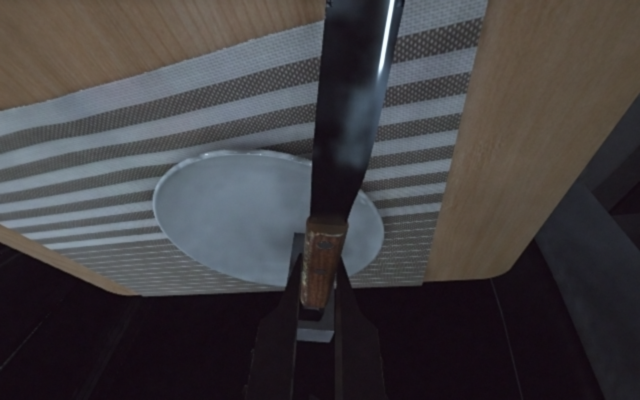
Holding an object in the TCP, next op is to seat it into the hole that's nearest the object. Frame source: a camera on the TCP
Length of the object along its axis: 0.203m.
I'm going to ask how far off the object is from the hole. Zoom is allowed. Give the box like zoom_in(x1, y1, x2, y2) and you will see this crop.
zoom_in(270, 250, 380, 360)
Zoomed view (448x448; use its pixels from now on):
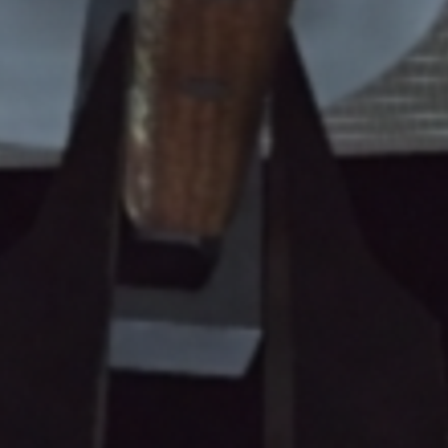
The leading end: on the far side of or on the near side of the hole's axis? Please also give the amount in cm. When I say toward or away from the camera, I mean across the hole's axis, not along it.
near side, 0.03 cm
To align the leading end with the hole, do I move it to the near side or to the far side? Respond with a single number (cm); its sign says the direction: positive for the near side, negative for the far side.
-0.03
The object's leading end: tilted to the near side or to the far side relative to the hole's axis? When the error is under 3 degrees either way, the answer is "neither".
far side
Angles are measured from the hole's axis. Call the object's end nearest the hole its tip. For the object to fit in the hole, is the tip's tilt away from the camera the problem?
Yes
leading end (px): [182, 197]
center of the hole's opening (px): [157, 238]
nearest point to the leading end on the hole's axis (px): [162, 193]
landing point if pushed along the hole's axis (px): [174, 243]
